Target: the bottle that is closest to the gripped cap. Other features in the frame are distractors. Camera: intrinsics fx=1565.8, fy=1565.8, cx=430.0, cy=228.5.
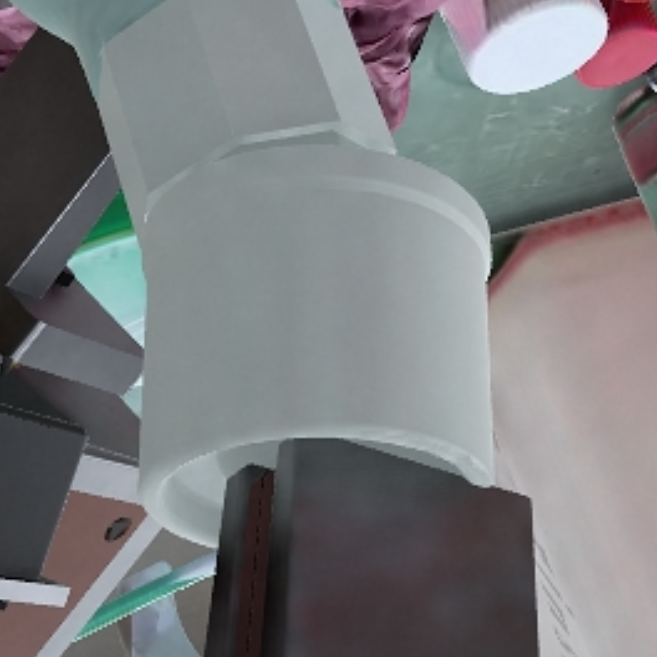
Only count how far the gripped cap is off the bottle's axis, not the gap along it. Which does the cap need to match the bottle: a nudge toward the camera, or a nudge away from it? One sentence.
It needs a nudge away from the camera.
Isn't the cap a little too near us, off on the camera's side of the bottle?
Yes
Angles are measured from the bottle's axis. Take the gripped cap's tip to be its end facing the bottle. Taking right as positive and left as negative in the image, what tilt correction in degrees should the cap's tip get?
-16.6°
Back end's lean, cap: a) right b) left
b
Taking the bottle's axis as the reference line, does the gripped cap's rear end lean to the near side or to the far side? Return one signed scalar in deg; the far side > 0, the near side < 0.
-5.8
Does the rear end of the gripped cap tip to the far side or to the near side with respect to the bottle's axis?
Near side
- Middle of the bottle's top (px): x=269, y=200
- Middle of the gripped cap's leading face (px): x=317, y=231
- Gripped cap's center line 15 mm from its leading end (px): x=317, y=380
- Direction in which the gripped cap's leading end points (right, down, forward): [-0.04, -0.85, 0.52]
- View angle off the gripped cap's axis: 58.8°
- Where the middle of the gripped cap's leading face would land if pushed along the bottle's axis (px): x=296, y=171
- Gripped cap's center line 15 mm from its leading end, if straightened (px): x=369, y=377
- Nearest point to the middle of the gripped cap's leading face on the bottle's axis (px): x=289, y=259
